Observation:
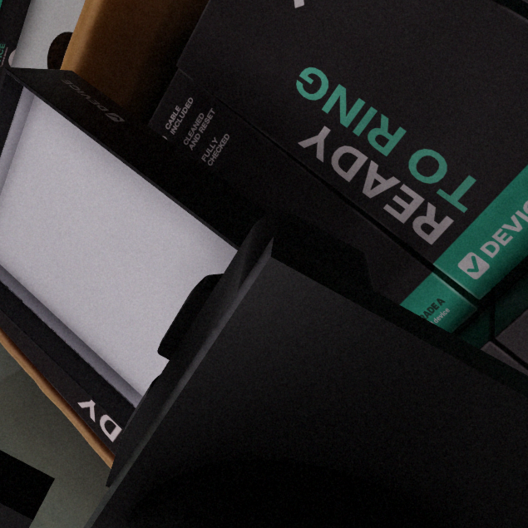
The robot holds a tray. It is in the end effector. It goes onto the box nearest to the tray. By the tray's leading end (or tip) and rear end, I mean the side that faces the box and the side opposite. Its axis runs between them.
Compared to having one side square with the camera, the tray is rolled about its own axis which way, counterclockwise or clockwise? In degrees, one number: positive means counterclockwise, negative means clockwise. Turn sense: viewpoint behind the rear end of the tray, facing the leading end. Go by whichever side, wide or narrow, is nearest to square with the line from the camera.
22

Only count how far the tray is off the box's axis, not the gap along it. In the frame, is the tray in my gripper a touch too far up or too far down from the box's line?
up

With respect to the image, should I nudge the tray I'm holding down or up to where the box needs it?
down

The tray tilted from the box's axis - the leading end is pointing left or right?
Left

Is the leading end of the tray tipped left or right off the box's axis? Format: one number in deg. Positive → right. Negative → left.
-2

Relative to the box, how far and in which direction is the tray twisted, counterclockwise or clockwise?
It's twisted 4° counterclockwise.

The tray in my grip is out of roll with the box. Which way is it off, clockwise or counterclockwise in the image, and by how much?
Counterclockwise, by 4°.
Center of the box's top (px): (259, 247)
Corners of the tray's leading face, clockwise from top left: (71, 69), (453, 347), (303, 503), (9, 238)
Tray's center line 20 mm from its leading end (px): (160, 297)
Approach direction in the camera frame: [0.48, -0.20, 0.85]
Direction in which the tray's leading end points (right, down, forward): [0.46, -0.20, 0.87]
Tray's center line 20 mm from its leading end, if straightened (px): (159, 296)
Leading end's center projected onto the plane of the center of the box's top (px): (252, 241)
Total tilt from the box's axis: 2 degrees
